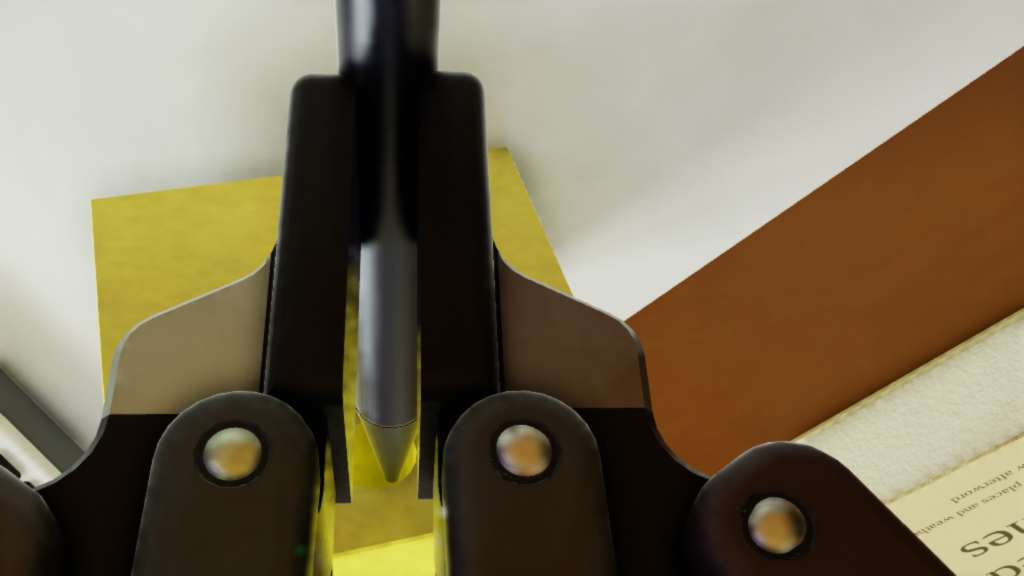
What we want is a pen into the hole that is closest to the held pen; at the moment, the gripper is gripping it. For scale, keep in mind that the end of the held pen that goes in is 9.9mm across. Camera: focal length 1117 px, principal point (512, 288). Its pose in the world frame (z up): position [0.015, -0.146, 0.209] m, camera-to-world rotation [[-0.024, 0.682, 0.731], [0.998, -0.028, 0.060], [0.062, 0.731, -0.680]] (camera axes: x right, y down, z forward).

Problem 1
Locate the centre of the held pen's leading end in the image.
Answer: (392, 475)

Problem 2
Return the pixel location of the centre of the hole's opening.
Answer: (375, 454)

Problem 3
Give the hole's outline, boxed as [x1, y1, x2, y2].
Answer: [333, 420, 416, 488]

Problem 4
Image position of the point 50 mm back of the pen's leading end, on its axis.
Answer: (390, 235)

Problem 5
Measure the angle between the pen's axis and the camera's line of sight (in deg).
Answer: 33 degrees

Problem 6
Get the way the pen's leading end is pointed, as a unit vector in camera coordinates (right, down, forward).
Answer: [-0.07, 0.68, 0.73]

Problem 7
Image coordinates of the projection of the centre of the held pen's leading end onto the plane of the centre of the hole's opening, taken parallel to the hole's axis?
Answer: (391, 487)

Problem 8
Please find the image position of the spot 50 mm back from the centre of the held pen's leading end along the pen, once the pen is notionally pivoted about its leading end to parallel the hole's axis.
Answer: (394, 232)

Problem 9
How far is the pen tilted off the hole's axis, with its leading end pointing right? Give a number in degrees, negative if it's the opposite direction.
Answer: 1

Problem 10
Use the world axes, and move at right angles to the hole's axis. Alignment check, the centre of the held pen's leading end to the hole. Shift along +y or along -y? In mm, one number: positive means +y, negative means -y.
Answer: -2.6

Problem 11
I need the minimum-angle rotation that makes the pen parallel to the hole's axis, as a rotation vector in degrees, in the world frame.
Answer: [0, -1, -1]

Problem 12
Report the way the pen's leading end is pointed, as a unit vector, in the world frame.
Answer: [1.00, -0.05, -0.01]

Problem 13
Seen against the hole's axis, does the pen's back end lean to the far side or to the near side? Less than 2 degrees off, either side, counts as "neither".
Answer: neither

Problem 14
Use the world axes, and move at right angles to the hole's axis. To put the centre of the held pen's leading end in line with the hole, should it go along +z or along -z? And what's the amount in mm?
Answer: -z, 6.1 mm

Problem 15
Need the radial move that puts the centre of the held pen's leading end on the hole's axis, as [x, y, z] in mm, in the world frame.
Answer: [-0.2, -2.6, -6.1]

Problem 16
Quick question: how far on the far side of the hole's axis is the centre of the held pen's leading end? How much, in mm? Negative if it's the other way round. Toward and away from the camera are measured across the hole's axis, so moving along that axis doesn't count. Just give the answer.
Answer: -6.1

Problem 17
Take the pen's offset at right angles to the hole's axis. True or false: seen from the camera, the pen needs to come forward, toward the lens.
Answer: False
